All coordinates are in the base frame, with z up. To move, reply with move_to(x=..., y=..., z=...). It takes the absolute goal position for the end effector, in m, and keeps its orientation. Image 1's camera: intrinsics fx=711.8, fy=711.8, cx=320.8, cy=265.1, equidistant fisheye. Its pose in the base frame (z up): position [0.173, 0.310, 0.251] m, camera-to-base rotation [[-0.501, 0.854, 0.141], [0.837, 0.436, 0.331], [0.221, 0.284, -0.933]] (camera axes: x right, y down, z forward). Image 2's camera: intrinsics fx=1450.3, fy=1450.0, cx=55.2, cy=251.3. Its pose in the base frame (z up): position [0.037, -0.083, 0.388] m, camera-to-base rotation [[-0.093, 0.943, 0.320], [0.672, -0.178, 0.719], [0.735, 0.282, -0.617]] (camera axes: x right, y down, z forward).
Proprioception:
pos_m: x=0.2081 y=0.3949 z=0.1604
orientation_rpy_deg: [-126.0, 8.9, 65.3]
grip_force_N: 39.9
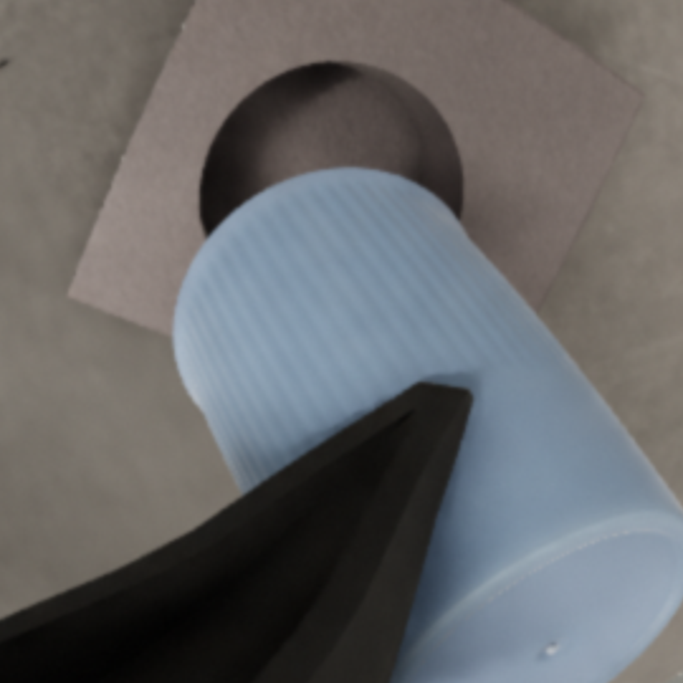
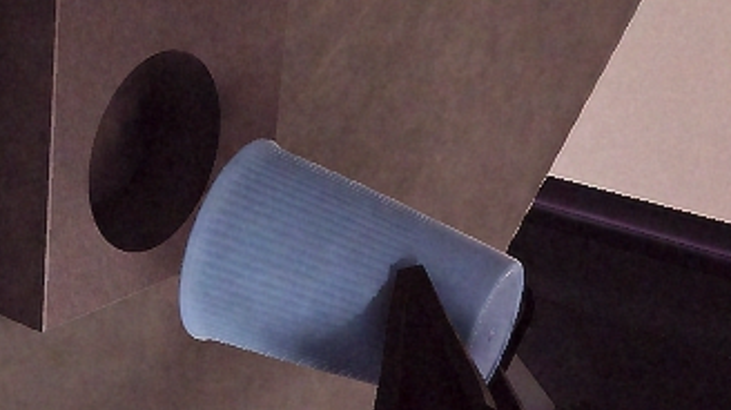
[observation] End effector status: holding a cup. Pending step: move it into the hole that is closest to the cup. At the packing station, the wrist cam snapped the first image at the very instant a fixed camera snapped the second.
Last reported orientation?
[-126.0, 8.9, 65.3]
